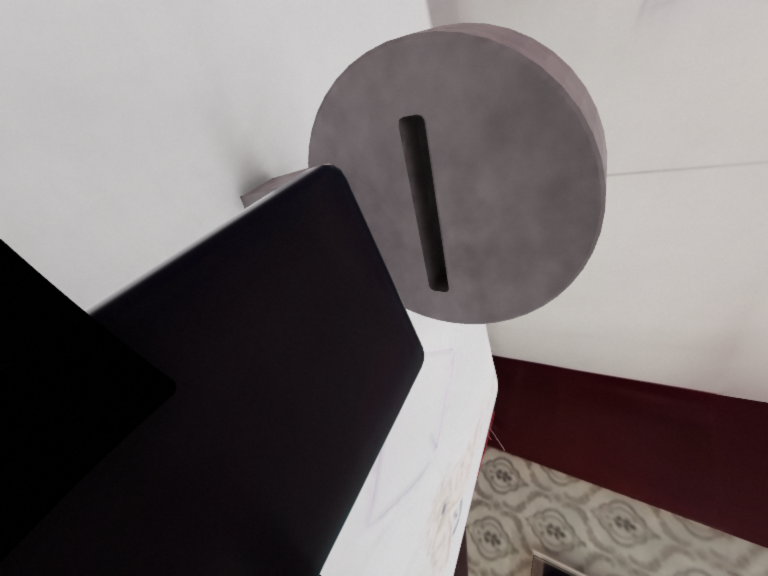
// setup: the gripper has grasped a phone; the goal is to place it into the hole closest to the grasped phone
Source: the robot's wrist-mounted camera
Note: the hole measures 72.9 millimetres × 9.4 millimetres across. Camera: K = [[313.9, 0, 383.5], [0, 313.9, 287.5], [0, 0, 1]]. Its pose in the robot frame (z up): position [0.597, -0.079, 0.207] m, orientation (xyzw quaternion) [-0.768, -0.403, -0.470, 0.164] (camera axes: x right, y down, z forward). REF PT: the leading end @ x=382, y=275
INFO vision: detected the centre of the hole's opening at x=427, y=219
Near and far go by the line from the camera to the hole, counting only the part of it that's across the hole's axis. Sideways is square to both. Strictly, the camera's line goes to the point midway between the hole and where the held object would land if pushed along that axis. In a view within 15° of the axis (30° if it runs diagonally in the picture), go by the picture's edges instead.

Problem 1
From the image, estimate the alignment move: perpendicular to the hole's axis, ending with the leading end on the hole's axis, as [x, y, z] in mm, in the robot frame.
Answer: [1.7, 0.0, -1.2]
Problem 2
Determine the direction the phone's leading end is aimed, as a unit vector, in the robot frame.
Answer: [0.00, 1.00, 0.00]
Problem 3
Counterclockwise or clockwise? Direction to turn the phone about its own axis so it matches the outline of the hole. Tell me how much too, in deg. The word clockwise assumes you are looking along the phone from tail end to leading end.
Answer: Clockwise, 9°
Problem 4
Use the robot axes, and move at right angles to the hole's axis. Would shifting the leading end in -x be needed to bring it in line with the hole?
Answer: No
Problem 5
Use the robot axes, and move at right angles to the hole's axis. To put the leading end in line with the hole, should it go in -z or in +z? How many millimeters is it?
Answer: -z, 1 mm
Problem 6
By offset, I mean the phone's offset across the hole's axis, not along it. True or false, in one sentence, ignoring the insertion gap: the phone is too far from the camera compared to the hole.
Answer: False, it is not too far from the camera.
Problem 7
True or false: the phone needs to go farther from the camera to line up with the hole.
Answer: True
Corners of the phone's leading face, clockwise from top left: x=320, y=170, x=343, y=162, x=427, y=352, x=408, y=350
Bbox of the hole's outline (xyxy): [400, 116, 448, 292]
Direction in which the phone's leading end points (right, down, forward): [0.46, -0.62, 0.63]
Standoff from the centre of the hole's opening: 39 mm
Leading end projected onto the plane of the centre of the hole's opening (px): x=429, y=215
